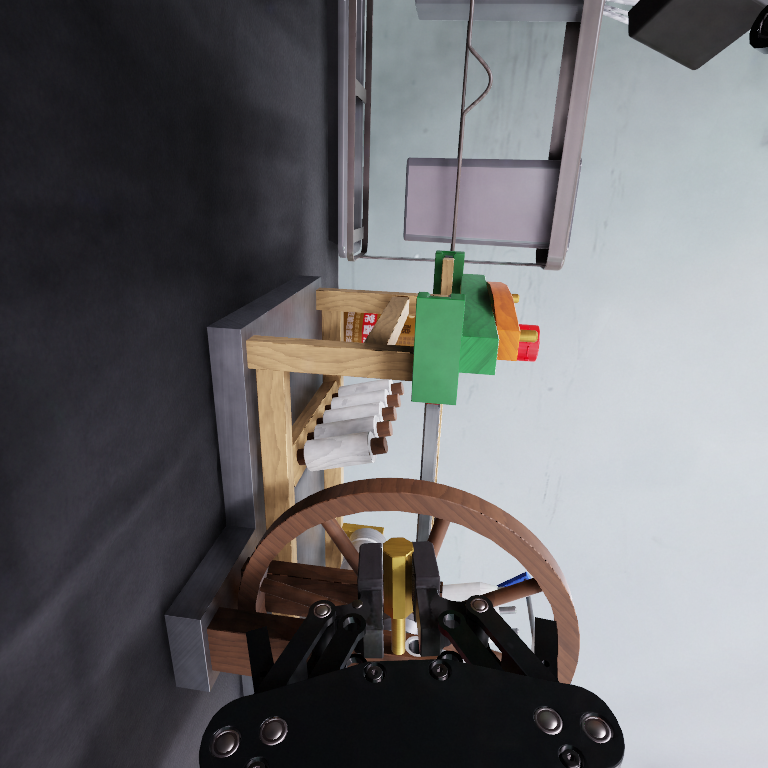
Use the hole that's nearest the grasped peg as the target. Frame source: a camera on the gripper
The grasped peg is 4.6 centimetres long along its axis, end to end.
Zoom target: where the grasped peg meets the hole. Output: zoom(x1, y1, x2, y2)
zoom(360, 590, 470, 700)
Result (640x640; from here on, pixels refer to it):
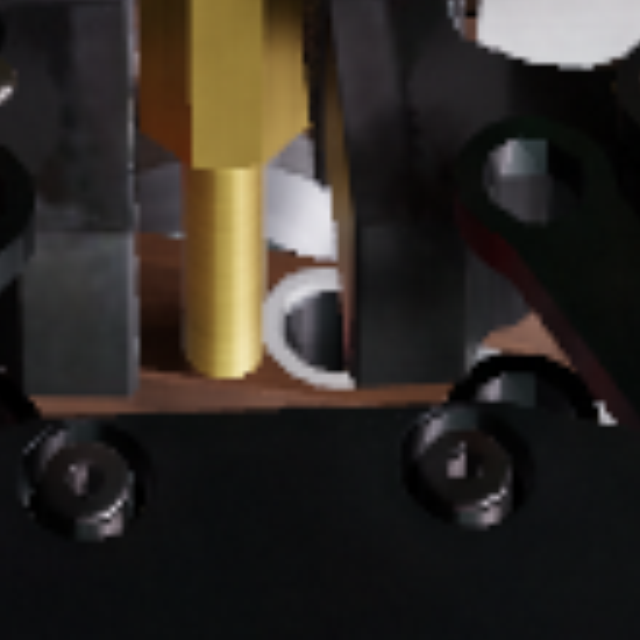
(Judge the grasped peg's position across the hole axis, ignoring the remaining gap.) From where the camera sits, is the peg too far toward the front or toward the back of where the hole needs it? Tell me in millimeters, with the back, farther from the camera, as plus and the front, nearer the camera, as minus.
-3.9 mm
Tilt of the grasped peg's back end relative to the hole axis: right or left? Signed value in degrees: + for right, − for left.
-1
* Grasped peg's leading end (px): (224, 355)
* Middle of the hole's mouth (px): (332, 327)
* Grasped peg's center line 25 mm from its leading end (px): (222, 38)
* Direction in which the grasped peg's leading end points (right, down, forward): [0.01, 0.93, 0.36]
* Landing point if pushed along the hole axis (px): (223, 373)
